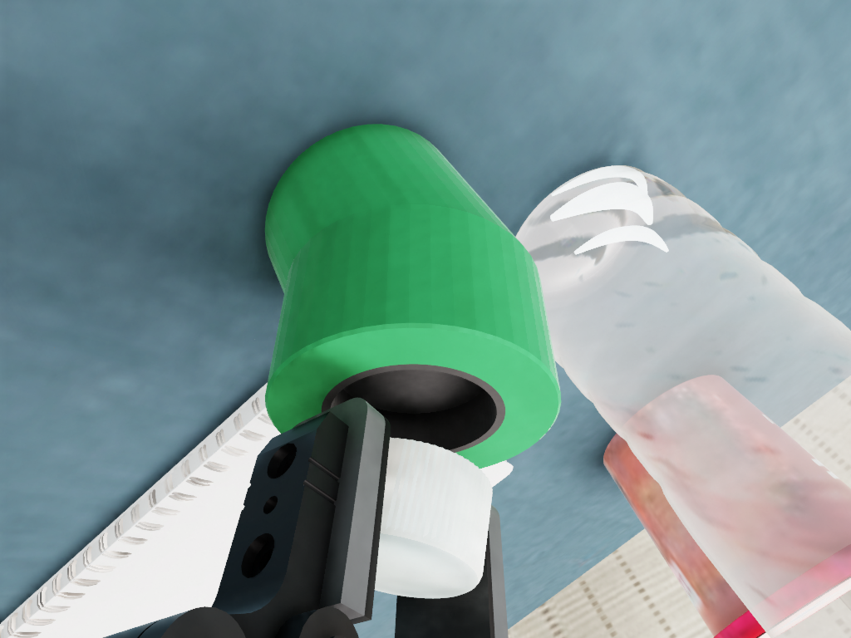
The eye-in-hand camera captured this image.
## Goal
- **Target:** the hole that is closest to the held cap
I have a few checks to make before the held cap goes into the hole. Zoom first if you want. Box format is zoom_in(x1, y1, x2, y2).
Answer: zoom_in(310, 320, 590, 600)
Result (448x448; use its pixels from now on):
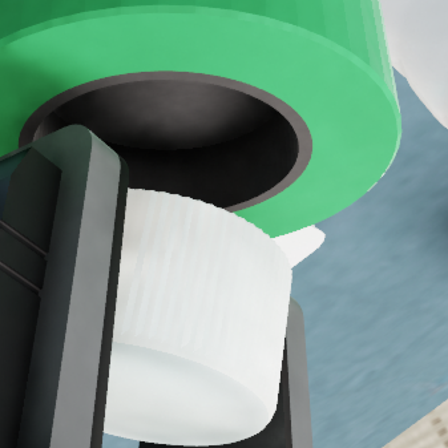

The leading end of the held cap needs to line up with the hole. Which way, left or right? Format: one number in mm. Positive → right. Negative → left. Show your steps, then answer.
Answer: Leading end at [161, 255], hole at [165, 154]
Gap along the axis ≈ 12.5 mm
Pushed straight in, it lands at [162, 167]
Its miss has a component of 3.5 px left
Scale that way ≈ 7.55 px/mm
Offset = 3.5 / 7.55 = 0.5 mm
So: +0.5

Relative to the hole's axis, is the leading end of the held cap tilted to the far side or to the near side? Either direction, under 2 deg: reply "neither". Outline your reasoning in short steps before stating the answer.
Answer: If it were straight, the held cap would be seen about 66° from end-on
It's seen about 65° from end-on
Its tail end leans 66 - 65 = 1° to the near side, so its leading end points to the far side
So: neither

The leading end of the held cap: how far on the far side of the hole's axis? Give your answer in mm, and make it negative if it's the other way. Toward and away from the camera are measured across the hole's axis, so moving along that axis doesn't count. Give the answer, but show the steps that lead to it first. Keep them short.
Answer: Leading end at [161, 255], hole at [165, 154]
Gap along the axis ≈ 12.5 mm
Pushed straight in, it lands at [162, 167]
Its miss has a component of 13.0 px to the far side
Scale that way ≈ 3.76 px/mm
Offset = 13.0 / 3.76 = 3.5 mm
So: +3.5

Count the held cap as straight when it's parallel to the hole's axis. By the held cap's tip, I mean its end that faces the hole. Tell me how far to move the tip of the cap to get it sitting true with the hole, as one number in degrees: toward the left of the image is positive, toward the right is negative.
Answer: 10°

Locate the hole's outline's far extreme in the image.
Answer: [165, 214]

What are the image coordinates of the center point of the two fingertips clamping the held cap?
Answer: [137, 280]

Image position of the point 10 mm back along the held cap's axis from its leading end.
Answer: [146, 332]

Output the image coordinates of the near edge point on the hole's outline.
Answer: [166, 79]

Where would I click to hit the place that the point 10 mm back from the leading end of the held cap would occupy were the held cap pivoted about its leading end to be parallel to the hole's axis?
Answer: [160, 335]
